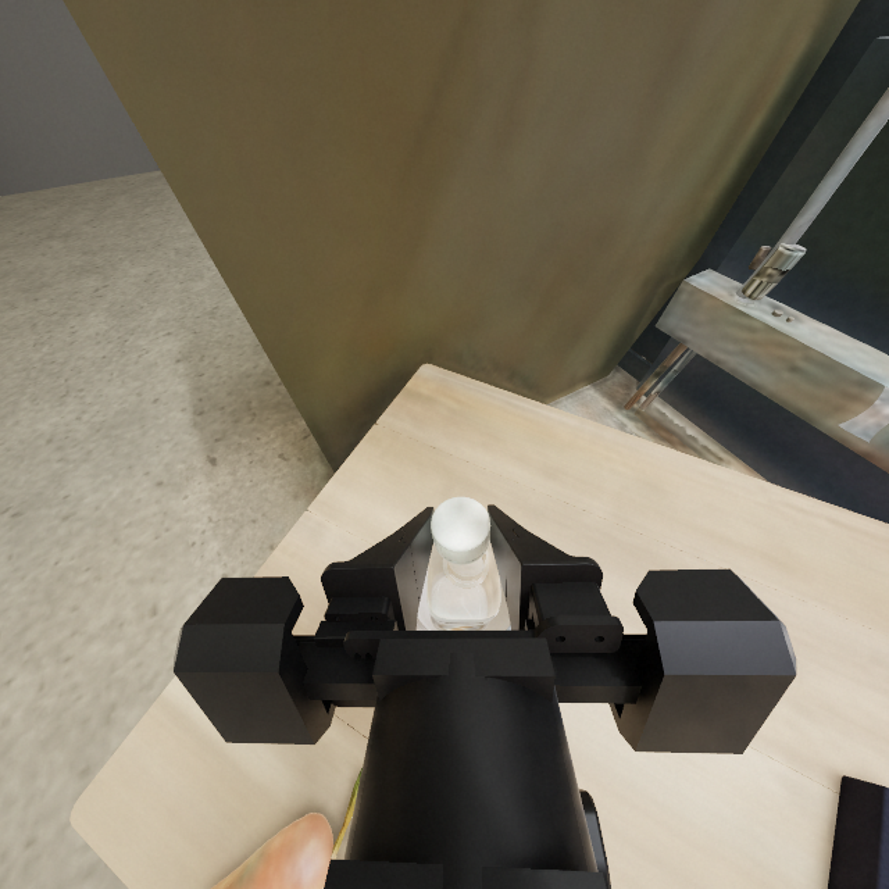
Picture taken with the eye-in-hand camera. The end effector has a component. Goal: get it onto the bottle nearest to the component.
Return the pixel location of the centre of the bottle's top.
(467, 555)
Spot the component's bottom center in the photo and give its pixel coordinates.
(461, 537)
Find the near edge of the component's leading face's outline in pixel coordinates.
(457, 564)
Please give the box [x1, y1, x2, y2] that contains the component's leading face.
[433, 511, 489, 565]
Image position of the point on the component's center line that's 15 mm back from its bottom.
(460, 525)
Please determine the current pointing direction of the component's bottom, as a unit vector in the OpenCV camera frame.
[0.08, 0.64, 0.76]
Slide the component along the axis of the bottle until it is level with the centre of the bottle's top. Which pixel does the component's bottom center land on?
(460, 543)
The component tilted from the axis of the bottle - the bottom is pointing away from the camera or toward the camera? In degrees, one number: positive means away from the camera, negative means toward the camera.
-5
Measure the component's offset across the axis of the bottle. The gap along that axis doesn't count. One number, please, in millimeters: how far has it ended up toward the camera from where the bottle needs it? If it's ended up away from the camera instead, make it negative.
-5.9 mm
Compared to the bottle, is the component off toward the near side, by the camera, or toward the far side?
Toward the far side, 5.9 mm.
